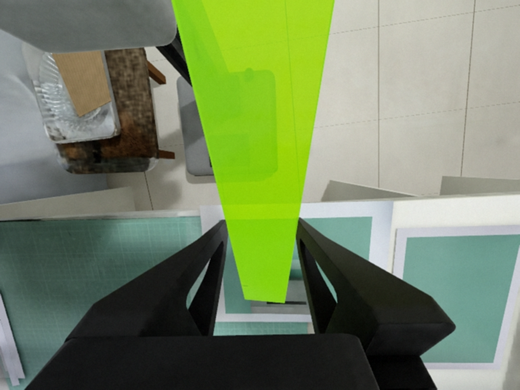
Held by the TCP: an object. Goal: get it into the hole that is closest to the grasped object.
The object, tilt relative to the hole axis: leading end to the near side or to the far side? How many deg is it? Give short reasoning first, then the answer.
If it were straight, the object would be seen about 17° from end-on
It's seen about 18° from end-on
Its tail end leans 18 - 17 = 1° to the far side, so its leading end points to the near side
So: 1° to the near side
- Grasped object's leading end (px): (264, 300)
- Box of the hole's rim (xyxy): [266, 300, 306, 304]
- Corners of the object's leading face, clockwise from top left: (245, 297), (284, 300), (284, 303), (245, 299)
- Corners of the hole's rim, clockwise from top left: (266, 300), (306, 301), (306, 304), (266, 303)
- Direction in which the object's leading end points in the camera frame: [0.03, 0.77, 0.63]
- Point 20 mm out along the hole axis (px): (287, 297)

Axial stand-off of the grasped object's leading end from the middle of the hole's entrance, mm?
Can't tell exactly from this far: about 0 to 14 mm. A closer look would help.
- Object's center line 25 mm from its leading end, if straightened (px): (264, 292)
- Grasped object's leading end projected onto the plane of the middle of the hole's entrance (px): (264, 302)
